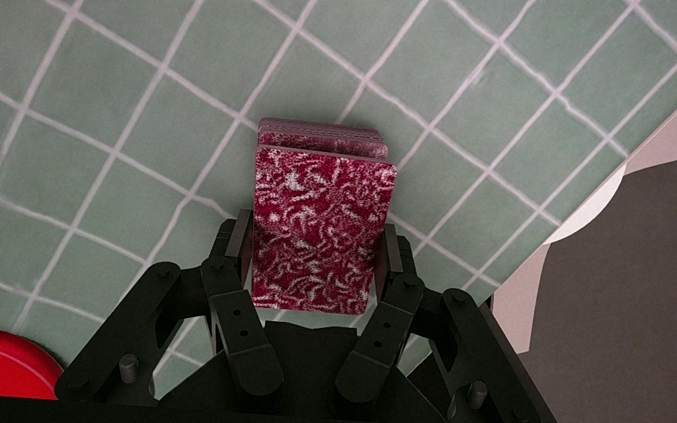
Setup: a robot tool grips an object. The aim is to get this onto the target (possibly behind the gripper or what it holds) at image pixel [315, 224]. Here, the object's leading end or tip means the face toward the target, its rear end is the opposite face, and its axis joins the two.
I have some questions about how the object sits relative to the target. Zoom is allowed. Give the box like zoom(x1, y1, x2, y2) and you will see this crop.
zoom(160, 90, 480, 410)
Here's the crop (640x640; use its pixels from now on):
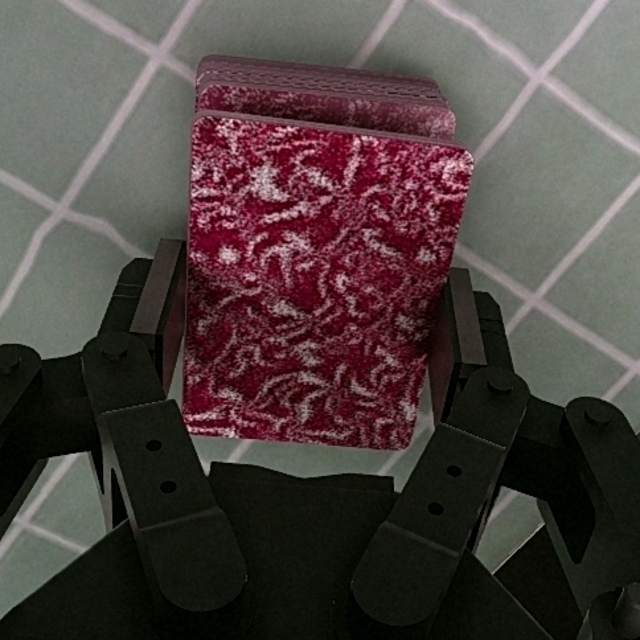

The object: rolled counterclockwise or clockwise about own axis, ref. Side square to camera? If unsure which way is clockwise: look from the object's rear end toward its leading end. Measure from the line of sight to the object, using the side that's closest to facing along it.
Clockwise

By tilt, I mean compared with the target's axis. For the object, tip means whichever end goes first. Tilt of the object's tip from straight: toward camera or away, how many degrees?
Toward, 7°

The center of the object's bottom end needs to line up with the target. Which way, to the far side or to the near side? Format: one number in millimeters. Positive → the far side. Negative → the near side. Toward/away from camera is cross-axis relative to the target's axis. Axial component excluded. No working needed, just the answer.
0.1

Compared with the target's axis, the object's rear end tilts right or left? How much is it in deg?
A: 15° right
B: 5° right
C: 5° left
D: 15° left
C

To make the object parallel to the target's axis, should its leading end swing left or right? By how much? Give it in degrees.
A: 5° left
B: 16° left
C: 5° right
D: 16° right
A
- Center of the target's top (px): (311, 268)
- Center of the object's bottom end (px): (312, 294)
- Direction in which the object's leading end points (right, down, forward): [0.00, -0.54, 0.84]
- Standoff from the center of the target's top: 13.4 mm
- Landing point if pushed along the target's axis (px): (311, 268)
